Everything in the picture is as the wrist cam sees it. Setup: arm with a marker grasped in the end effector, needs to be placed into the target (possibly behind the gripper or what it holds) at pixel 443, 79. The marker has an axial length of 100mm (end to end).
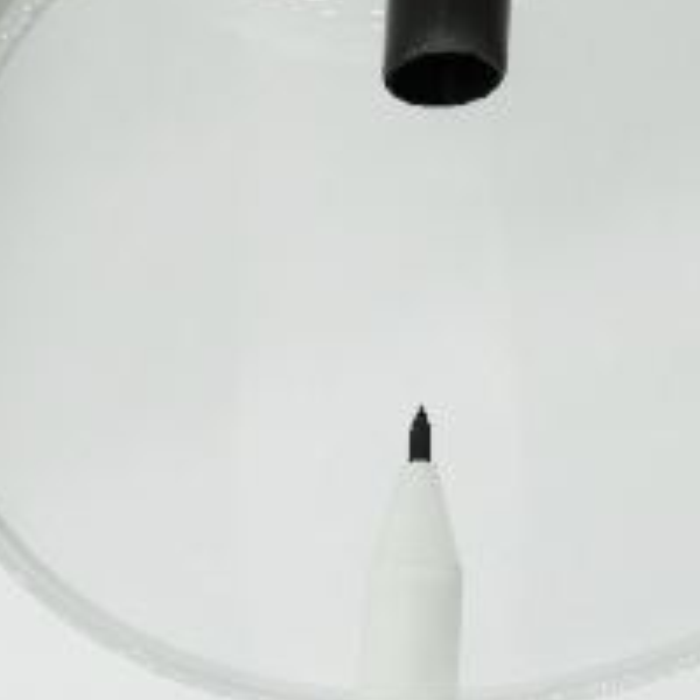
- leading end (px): (422, 401)
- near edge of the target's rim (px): (445, 52)
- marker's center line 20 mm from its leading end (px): (409, 646)
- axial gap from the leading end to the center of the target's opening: 25.4 mm
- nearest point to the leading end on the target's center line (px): (425, 400)
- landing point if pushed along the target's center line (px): (440, 81)

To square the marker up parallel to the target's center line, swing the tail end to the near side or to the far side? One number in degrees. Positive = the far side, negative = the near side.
-4
